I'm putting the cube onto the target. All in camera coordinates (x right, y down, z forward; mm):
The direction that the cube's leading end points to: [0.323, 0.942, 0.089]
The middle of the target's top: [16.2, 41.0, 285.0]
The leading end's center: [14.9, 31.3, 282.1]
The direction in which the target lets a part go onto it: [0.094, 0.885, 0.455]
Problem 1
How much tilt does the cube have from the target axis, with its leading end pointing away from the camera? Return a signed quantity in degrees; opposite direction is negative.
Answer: -21
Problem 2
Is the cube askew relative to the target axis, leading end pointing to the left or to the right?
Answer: right
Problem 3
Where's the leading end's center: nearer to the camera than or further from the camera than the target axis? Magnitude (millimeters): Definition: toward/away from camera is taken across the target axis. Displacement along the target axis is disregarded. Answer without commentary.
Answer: 1.9 mm further
